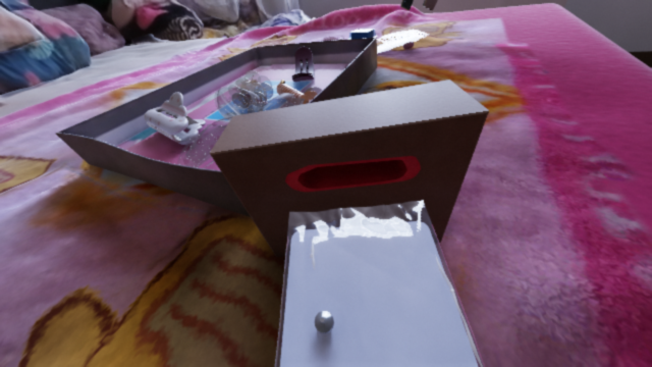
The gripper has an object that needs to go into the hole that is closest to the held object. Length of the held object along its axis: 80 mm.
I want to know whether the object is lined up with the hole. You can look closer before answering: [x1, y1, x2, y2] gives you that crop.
[190, 57, 500, 367]
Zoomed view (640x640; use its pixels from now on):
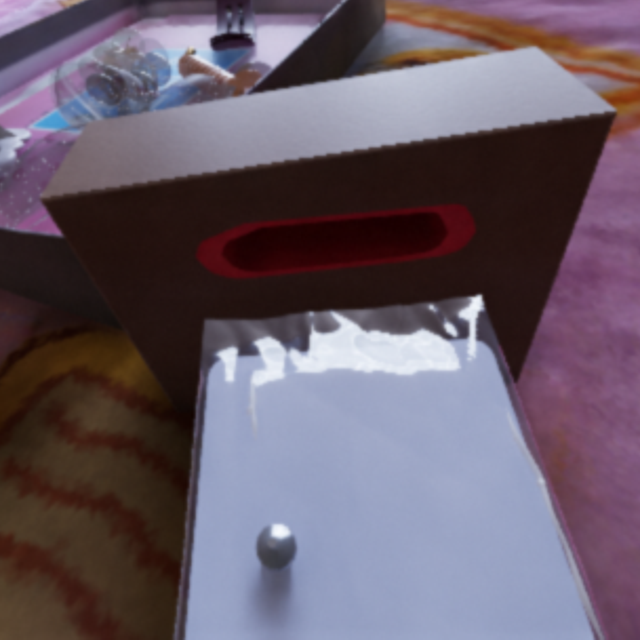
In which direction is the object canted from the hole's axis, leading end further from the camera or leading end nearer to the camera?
nearer
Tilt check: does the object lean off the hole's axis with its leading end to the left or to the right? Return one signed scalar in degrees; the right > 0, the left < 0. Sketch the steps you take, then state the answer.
Leading end at (339, 308)
30 mm back along its center line: (369, 569)
If it were straight, that would be at (376, 561)
The difference has a component of 8.4 px to the left
At about 10.83 px/mm, that's 8.4 / 10.83 = 0.8 mm
Its back end leans asin(0.8 / 30) = 2° that way, so its leading end points to the right
Answer: 2
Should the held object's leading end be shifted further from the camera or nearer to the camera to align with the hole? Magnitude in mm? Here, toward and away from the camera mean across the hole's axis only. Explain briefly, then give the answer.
Leading end at (339, 308), hole at (332, 242)
Gap along the axis ≈ 21.8 mm
Pushed straight in, it lands at (325, 212)
Its miss has a component of 30.7 px nearer to the camera
Scale that way ≈ 4.31 px/mm
Offset = 30.7 / 4.31 = 7.1 mm
Answer: further, 7.1 mm
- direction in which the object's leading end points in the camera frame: [-0.01, -0.77, 0.64]
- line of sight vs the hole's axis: 41°
